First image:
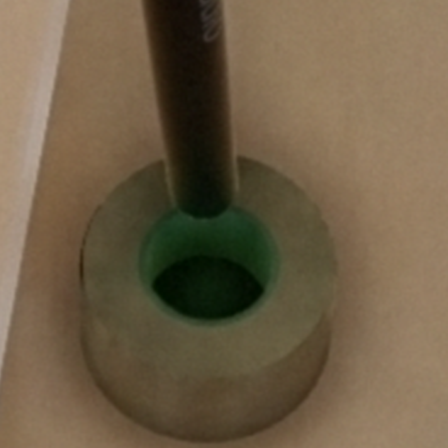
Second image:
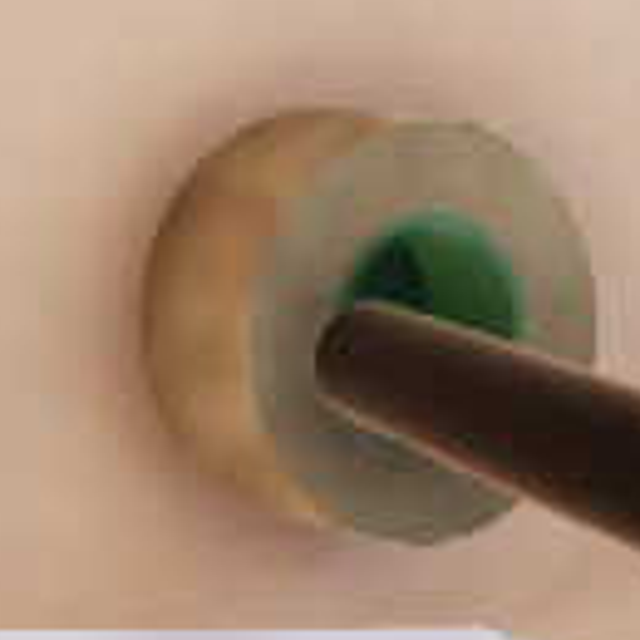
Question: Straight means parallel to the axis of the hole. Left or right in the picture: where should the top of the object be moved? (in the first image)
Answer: Right

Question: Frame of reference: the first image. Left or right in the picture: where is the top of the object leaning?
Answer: Left

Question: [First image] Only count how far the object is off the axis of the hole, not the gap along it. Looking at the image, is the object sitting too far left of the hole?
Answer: Yes

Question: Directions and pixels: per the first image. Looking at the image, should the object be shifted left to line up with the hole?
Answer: No

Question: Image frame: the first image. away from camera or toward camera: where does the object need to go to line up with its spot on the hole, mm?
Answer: toward camera, 6.4 mm

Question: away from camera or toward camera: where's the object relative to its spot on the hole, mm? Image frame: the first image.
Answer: away from camera, 6.4 mm

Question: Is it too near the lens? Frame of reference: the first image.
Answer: No
